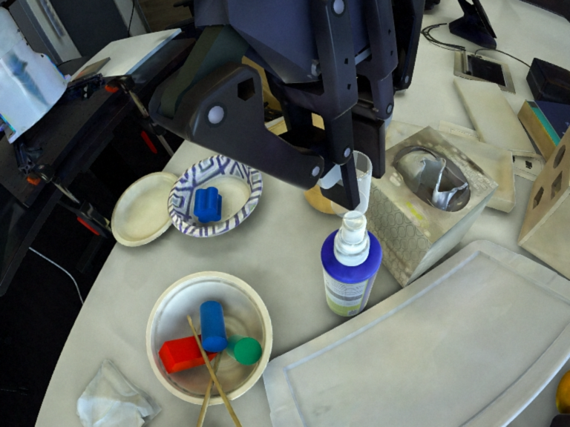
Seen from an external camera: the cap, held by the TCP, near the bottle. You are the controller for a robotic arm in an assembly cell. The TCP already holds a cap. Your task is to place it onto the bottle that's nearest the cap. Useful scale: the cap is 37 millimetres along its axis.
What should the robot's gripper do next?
Move the cap 3.6 mm right. Then slide it straight on.

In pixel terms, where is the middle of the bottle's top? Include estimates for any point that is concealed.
[354, 219]

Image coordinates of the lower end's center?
[349, 202]

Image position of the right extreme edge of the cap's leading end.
[368, 204]

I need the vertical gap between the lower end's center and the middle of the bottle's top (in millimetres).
17.9

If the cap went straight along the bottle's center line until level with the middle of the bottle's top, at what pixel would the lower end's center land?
[349, 218]
